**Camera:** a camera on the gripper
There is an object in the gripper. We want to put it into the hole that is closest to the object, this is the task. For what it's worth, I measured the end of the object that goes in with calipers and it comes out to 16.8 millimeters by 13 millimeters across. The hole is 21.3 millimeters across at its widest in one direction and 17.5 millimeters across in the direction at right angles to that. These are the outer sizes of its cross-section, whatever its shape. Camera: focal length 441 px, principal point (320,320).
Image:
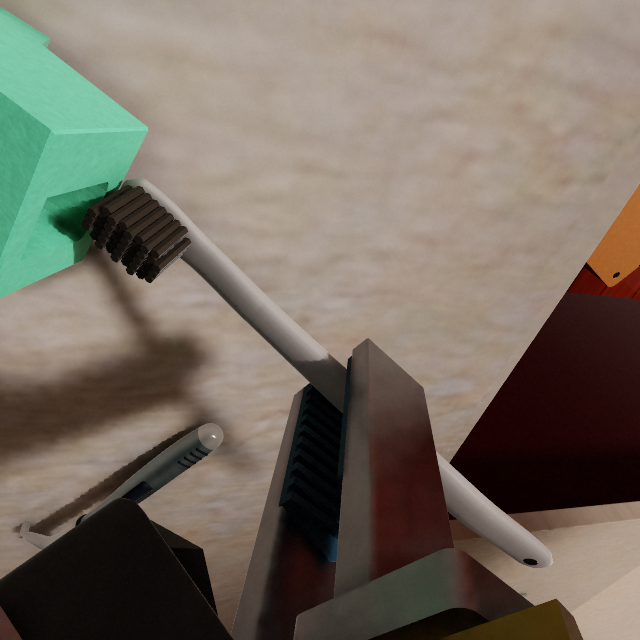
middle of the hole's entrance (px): (68,219)
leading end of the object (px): (105,196)
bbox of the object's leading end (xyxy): [76, 174, 131, 218]
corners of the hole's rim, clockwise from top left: (47,195), (112,181), (84,238), (18,263)
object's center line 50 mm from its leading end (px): (265,337)
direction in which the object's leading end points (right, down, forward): [-0.71, -0.66, -0.23]
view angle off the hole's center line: 67.8°
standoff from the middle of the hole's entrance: 1.2 mm
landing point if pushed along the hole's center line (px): (100,193)
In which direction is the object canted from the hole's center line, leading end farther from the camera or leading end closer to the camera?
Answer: closer
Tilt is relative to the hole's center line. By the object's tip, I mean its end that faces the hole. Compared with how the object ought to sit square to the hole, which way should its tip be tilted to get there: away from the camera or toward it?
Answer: Away from the camera
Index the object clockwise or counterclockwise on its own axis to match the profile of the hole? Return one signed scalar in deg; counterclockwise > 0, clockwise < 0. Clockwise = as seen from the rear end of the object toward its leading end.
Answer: -19.3
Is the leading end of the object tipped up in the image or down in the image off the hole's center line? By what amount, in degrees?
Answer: up, 5.1°
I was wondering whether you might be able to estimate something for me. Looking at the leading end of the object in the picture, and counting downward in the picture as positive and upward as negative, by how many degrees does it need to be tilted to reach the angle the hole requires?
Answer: +5.1°
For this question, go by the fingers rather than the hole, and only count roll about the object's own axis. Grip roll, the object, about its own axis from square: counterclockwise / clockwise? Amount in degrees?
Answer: counterclockwise, 16.6°
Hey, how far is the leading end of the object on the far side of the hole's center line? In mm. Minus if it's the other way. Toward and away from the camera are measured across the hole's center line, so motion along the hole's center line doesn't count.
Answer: +4.3
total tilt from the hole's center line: 7.9°
